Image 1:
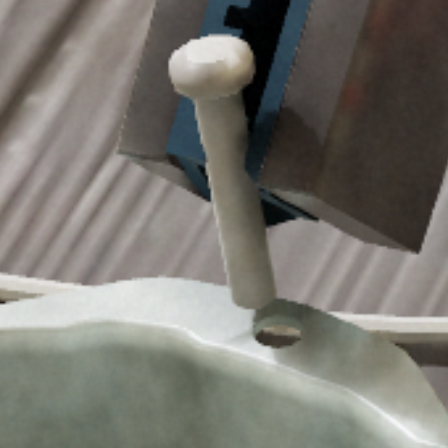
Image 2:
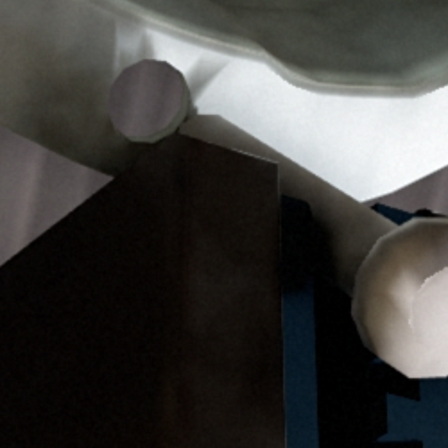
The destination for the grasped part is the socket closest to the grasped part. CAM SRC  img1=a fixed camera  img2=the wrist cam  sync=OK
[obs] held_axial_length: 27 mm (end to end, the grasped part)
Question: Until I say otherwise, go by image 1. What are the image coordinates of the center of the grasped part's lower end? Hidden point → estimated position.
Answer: (254, 299)
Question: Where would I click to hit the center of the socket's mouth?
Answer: (278, 331)
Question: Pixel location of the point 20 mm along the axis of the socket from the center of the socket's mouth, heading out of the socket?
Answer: (267, 152)
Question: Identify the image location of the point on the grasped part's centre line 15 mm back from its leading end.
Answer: (230, 166)
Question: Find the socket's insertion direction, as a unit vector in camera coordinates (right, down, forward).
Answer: [0.08, 0.78, 0.63]
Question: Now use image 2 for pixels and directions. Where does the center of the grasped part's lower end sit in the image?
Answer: (199, 147)
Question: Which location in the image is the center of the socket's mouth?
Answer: (148, 101)
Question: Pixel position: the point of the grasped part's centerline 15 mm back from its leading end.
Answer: (324, 229)
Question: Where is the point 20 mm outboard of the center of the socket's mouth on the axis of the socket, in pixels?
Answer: (277, 211)
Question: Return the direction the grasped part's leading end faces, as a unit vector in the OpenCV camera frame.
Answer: [-0.42, -0.23, 0.88]
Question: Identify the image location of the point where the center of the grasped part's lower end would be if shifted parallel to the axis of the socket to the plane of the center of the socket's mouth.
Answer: (189, 139)
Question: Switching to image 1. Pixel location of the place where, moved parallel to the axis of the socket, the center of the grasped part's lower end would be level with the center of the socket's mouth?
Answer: (255, 314)
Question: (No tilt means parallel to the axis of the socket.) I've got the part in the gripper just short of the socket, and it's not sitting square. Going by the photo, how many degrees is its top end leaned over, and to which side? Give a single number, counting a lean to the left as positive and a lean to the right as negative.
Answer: 5°
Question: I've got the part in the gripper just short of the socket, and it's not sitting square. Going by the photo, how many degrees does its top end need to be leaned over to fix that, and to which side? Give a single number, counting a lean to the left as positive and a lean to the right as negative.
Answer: -5°
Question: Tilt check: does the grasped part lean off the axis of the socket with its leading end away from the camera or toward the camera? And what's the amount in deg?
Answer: 1 degree toward
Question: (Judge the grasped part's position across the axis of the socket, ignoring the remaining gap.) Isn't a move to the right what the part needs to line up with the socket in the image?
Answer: Yes
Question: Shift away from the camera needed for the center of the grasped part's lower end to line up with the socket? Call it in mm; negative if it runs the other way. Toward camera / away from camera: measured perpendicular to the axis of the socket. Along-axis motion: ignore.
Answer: -2.7
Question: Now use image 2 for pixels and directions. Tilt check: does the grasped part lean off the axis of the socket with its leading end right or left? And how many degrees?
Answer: 5 degrees left
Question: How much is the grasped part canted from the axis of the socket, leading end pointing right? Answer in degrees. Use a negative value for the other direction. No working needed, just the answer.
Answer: -5
